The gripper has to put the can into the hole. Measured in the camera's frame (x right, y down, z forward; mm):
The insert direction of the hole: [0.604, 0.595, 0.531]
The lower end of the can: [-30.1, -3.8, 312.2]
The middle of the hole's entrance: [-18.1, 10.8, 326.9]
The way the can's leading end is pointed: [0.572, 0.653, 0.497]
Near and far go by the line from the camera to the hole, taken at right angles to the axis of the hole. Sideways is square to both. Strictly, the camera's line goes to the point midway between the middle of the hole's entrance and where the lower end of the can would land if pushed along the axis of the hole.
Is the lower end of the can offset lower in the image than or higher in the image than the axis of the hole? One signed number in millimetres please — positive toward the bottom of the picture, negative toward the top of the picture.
-1.8

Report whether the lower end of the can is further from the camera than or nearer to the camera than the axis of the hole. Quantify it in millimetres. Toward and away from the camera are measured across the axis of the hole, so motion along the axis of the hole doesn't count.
nearer, 2.6 mm

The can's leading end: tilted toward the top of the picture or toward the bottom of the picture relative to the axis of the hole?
down

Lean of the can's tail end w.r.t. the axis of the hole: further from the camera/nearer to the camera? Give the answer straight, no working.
further
